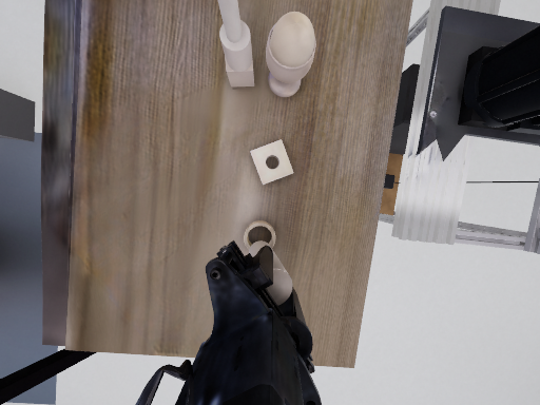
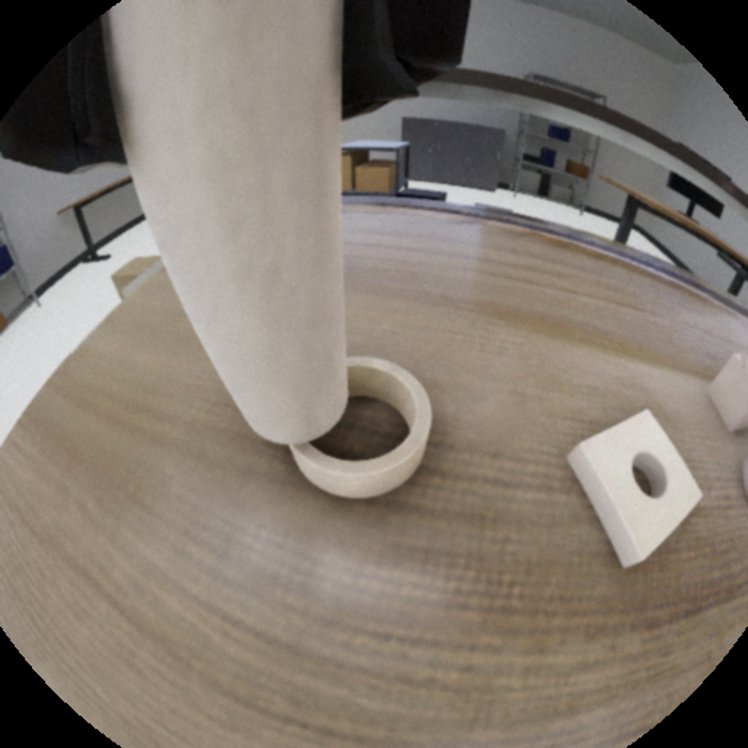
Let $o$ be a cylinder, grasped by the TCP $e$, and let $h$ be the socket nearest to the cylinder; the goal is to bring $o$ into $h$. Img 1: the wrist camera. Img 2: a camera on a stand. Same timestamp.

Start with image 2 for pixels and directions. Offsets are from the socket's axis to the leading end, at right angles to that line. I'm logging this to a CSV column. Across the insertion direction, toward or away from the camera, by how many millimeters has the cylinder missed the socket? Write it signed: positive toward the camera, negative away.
-5.2

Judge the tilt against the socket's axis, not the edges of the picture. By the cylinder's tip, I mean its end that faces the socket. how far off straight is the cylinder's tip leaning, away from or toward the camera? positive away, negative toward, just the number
+8°

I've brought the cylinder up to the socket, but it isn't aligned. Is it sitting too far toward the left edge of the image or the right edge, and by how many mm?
The left edge, 16.0 mm
